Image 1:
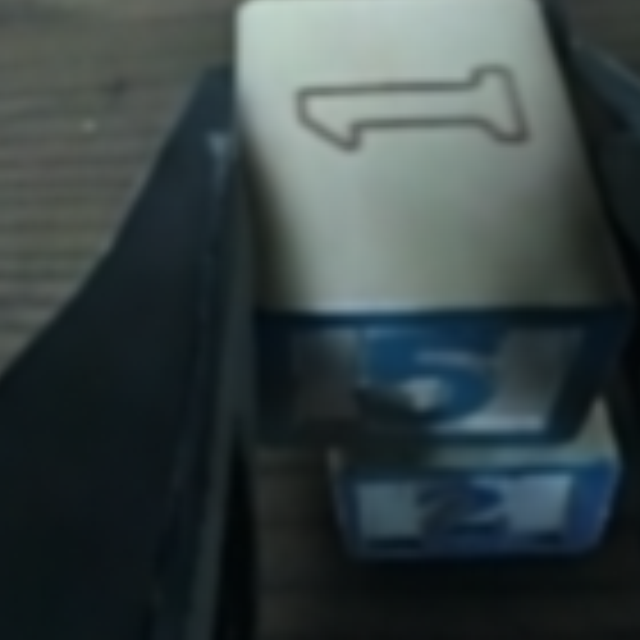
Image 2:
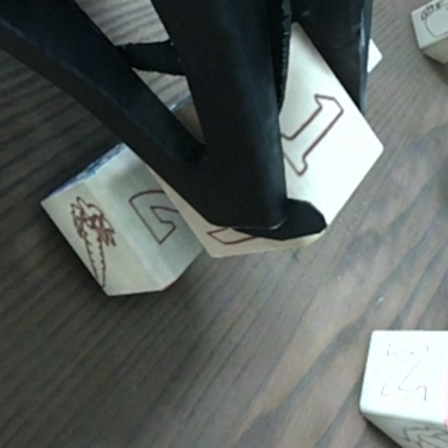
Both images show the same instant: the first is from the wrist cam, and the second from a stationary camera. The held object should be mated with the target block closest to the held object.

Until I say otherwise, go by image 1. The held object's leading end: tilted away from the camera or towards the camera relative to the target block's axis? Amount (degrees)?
1° away
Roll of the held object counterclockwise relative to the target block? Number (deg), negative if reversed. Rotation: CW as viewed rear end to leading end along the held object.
0
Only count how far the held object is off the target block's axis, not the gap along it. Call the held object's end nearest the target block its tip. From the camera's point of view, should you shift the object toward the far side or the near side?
The far side
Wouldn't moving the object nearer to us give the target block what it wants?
No
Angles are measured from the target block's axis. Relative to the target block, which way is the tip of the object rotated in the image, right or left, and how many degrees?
Left, 4 degrees
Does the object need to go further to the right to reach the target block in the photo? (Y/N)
Y
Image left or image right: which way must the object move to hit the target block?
Image right
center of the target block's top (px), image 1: (448, 309)
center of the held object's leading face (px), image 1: (392, 283)
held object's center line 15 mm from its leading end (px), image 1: (400, 212)
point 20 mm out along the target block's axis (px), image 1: (449, 220)
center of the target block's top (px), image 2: (169, 194)
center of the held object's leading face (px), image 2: (209, 161)
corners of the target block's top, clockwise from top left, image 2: (88, 174), (169, 113), (237, 211), (170, 288)
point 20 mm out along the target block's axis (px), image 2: (224, 173)
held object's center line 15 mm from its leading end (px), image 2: (252, 143)
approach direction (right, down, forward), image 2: [-0.56, 0.33, 0.76]
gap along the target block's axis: 11.2 mm
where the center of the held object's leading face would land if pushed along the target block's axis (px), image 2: (180, 173)
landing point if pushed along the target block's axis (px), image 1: (395, 330)
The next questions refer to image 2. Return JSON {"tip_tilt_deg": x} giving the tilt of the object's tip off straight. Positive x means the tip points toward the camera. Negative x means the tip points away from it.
{"tip_tilt_deg": -4}
